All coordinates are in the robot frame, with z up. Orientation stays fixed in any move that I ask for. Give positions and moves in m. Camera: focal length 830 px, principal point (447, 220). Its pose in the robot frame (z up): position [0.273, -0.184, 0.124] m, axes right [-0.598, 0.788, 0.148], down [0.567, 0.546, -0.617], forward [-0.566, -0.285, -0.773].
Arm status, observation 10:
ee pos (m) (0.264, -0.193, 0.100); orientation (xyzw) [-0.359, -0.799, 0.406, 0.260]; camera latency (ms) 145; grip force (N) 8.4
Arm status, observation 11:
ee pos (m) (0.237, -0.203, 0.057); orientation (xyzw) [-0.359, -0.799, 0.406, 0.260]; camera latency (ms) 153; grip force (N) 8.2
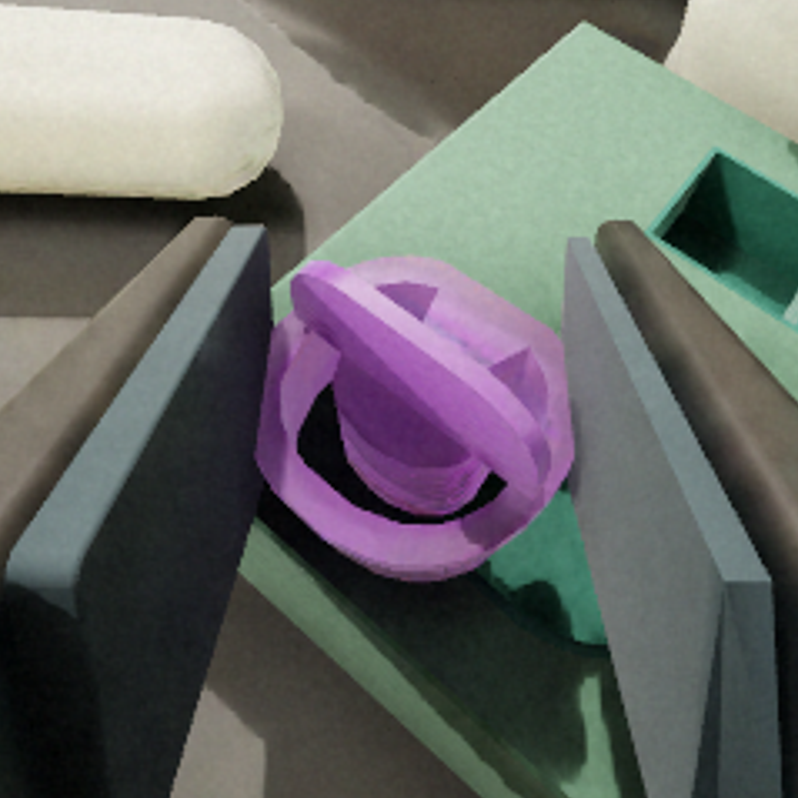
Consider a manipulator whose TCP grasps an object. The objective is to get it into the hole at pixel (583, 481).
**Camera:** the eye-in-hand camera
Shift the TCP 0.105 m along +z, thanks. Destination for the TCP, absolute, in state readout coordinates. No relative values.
(0.237, -0.203, 0.162)
